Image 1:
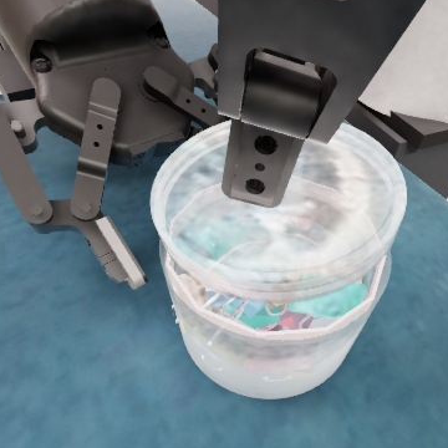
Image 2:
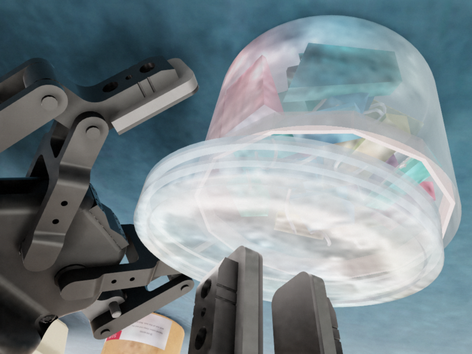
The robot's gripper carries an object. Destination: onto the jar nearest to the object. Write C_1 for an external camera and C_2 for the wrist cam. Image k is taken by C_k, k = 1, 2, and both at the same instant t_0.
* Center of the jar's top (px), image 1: (277, 238)
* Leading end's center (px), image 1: (277, 202)
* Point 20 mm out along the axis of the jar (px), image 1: (281, 202)
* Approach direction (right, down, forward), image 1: [-0.08, 0.62, 0.78]
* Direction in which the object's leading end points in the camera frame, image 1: [0.04, 0.58, 0.81]
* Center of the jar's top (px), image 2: (316, 219)
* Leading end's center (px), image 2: (283, 226)
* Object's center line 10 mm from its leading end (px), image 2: (279, 251)
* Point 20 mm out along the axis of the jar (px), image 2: (313, 266)
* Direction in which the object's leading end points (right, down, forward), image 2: [0.18, -0.83, 0.53]
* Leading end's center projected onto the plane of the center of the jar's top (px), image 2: (285, 206)
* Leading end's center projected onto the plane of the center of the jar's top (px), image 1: (276, 217)
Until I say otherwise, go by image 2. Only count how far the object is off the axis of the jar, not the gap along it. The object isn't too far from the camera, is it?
No, it isn't.
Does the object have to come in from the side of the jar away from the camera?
No
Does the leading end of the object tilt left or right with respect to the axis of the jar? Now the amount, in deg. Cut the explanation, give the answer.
Right, 1°
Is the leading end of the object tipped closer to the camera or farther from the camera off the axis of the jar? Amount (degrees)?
Closer, 7°
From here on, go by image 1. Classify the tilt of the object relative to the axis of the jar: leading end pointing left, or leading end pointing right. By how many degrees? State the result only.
Right, 6°
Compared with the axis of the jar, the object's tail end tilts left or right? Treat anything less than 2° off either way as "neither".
Left
